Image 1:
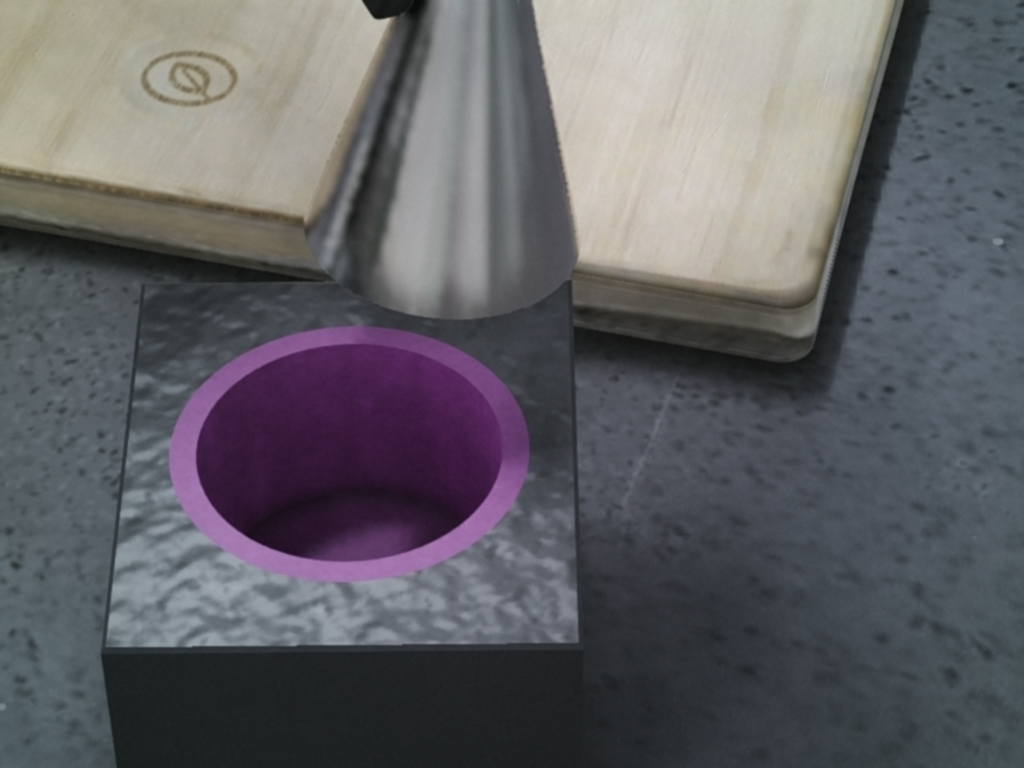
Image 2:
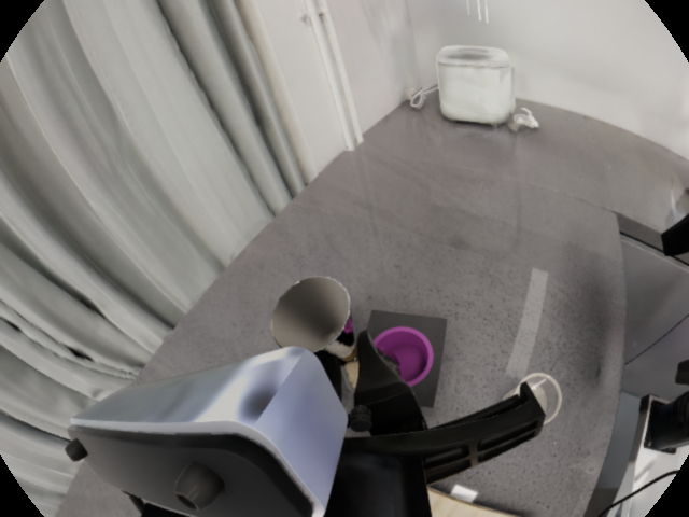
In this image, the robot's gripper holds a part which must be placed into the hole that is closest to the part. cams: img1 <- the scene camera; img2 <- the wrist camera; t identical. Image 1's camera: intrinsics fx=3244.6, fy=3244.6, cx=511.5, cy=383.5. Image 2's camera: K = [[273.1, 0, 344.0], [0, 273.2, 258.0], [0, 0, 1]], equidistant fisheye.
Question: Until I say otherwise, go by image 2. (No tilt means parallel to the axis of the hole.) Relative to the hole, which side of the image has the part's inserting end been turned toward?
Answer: Right
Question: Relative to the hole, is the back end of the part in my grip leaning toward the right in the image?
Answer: No
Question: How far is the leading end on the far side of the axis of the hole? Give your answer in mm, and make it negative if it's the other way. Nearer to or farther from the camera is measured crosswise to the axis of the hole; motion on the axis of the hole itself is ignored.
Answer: -15.0
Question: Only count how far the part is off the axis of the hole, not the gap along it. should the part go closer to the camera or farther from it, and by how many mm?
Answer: farther from the camera, 15.0 mm
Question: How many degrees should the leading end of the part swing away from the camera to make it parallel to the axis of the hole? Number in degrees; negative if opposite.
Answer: 0
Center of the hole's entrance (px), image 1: (349, 449)
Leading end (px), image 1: (442, 232)
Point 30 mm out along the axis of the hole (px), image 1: (342, 318)
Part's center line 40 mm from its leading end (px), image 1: (463, 36)
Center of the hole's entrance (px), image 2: (400, 356)
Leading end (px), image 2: (372, 372)
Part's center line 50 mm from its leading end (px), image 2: (352, 354)
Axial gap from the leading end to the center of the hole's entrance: 25.2 mm
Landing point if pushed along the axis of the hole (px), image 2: (376, 380)
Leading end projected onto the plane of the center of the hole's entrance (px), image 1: (445, 340)
